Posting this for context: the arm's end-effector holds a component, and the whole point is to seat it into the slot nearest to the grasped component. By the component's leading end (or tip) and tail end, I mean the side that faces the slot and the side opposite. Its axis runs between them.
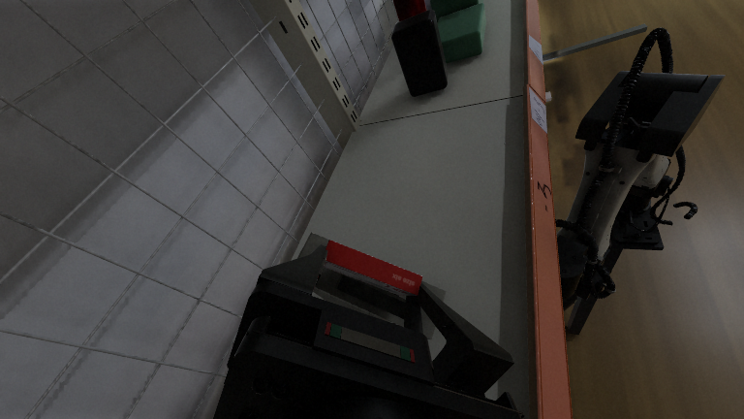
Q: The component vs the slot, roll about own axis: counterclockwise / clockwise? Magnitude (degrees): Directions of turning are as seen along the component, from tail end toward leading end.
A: counterclockwise, 4 deg
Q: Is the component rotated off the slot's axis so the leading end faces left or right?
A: left
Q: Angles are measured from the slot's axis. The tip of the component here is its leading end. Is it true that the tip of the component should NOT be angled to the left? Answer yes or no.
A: yes
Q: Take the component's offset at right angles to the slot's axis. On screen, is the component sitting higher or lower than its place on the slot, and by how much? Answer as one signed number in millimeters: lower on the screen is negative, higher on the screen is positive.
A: +17.7 mm
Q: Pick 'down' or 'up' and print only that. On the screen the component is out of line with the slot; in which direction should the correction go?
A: down
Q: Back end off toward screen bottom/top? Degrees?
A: Toward screen bottom, 4°
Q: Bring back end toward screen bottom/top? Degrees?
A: Toward screen top, 4°
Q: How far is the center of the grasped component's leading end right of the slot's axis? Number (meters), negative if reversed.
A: -0.0128
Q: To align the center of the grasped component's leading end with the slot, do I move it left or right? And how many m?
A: right, 0.0128 m
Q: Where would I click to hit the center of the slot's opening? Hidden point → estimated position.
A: (378, 297)
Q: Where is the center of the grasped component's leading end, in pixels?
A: (361, 272)
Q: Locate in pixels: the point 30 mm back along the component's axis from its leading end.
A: (371, 268)
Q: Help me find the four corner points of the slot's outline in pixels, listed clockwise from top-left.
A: (342, 271), (421, 306), (415, 324), (334, 288)
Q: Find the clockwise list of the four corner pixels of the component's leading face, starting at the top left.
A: (324, 248), (403, 278), (398, 295), (317, 264)
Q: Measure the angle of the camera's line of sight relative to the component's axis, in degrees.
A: 13 deg
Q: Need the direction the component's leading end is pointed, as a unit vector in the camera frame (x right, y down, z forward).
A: [-0.25, 0.28, 0.93]
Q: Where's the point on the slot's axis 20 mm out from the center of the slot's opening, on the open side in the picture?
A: (380, 295)
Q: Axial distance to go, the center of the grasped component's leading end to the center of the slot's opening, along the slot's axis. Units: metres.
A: Hard to tell from nearly end-on: probably 0.0000 to 0.0150 m. A look from the side would help.
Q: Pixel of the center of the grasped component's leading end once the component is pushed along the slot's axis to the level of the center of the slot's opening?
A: (361, 273)
